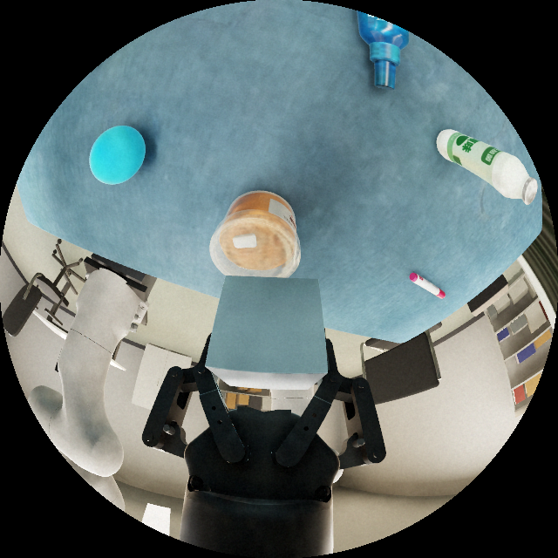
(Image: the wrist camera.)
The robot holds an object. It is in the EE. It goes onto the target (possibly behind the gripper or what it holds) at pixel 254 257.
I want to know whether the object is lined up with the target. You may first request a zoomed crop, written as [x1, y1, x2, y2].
[100, 140, 360, 400]
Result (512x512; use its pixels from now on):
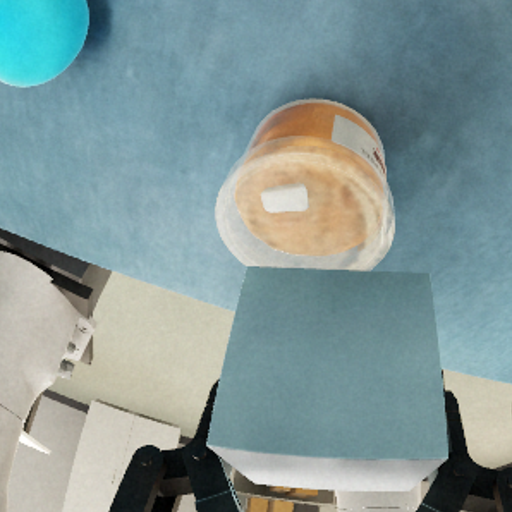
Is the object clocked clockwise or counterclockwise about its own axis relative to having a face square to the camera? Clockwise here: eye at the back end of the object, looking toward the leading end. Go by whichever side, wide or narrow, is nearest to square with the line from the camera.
Counterclockwise
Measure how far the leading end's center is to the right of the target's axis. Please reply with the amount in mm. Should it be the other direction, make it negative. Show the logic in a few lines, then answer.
Leading end at (338, 320), target at (303, 230)
Gap along the axis ≈ 35.4 mm
Pushed straight on, it lands at (341, 261)
Its miss has a component of 42.2 px right
Scale that way ≈ 2.06 px/mm
Offset = 42.2 / 2.06 = 20.5 mm
Final answer: 20.5
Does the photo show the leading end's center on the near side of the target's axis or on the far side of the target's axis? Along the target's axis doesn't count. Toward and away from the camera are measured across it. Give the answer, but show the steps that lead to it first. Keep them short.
Leading end at (338, 320), target at (303, 230)
Gap along the axis ≈ 35.4 mm
Pushed straight on, it lands at (341, 261)
Its miss has a component of 26.2 px to the far side
Scale that way ≈ 1.45 px/mm
Offset = 26.2 / 1.45 = 18.1 mm
Final answer: Far side
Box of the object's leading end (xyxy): [246, 265, 430, 358]
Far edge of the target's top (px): (299, 287)
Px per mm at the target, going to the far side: 1.6
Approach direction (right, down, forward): [0.03, -0.76, 0.65]
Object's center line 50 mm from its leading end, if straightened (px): (331, 428)
